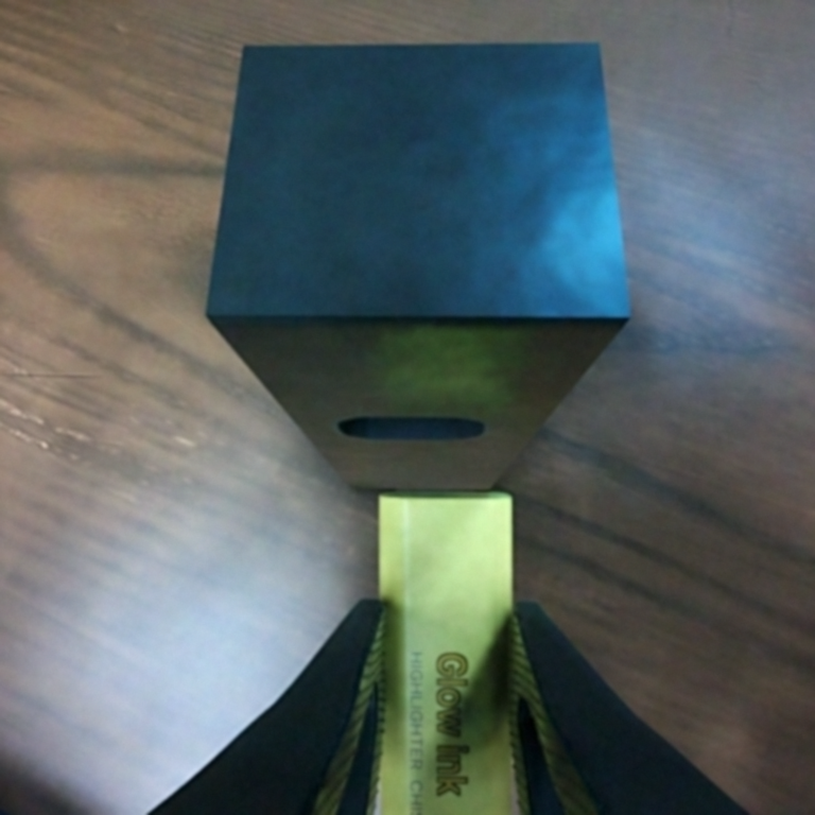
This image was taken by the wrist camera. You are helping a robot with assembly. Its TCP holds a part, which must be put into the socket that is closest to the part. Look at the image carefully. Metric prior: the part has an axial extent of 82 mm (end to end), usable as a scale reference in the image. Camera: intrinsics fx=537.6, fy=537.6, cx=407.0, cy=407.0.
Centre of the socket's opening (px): [411, 429]
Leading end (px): [445, 494]
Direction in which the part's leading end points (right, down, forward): [0.00, -1.00, 0.07]
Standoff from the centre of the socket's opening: 10.8 mm
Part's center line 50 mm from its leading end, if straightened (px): [445, 812]
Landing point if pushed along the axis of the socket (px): [444, 437]

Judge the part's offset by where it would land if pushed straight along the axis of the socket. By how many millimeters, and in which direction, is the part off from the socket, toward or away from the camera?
6.1 mm away from the camera

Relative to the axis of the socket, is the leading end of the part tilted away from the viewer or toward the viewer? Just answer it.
Toward
